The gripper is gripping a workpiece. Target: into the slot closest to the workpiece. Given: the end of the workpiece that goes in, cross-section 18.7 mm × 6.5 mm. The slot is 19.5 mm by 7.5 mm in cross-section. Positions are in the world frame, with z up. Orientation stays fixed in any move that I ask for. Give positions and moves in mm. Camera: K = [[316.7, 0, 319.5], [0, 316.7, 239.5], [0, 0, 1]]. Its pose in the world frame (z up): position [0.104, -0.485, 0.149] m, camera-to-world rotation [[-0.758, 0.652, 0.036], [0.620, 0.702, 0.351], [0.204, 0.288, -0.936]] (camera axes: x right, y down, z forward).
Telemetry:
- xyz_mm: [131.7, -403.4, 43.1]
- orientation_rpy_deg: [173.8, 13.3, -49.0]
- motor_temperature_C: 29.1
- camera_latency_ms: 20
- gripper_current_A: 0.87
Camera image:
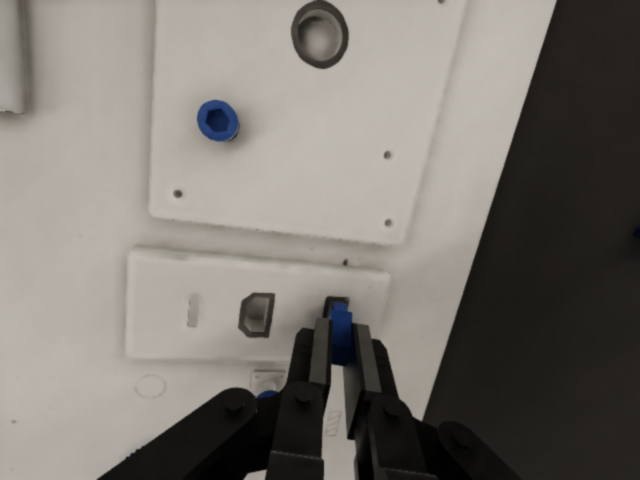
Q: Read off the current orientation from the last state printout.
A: [173.8, 13.3, -49.0]
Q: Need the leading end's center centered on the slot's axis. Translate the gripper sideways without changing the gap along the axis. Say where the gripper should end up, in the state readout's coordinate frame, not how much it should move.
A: [133.3, -402.1, 43.1]
